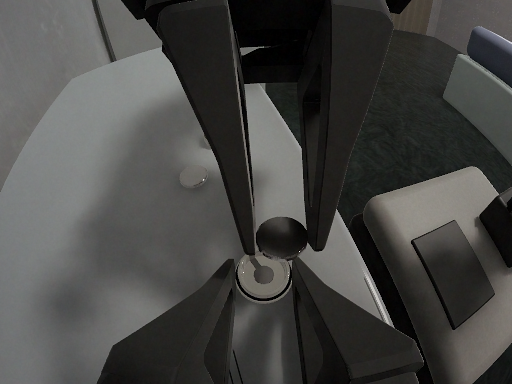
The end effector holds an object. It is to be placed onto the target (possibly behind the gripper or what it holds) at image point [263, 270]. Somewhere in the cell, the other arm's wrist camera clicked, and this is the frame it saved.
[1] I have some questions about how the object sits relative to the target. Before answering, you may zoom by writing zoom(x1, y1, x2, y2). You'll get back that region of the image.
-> zoom(180, 200, 340, 360)
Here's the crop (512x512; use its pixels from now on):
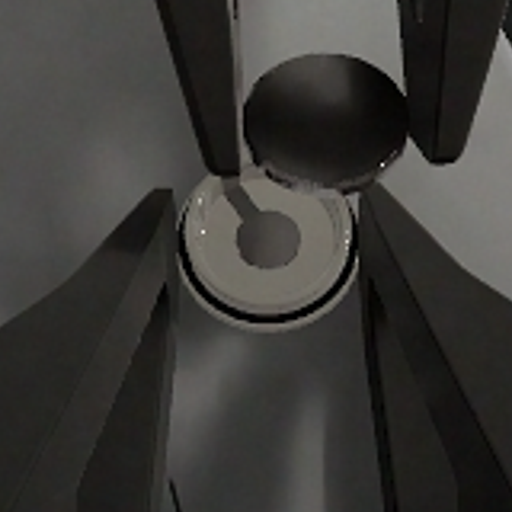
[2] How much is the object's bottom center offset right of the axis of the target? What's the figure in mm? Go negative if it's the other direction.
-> 7.4
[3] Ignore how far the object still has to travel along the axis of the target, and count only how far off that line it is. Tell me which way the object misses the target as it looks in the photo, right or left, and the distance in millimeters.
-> Right, 7.4 millimeters
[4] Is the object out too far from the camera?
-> Yes
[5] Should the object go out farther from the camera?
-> No
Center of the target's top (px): (267, 225)
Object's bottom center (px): (325, 129)
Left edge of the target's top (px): (183, 222)
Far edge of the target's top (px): (270, 150)
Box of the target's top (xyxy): [184, 150, 351, 306]
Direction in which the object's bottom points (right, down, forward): [0.05, 0.72, 0.69]
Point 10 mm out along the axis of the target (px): (266, 200)
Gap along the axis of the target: 27.1 mm
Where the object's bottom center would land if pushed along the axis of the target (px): (317, 210)
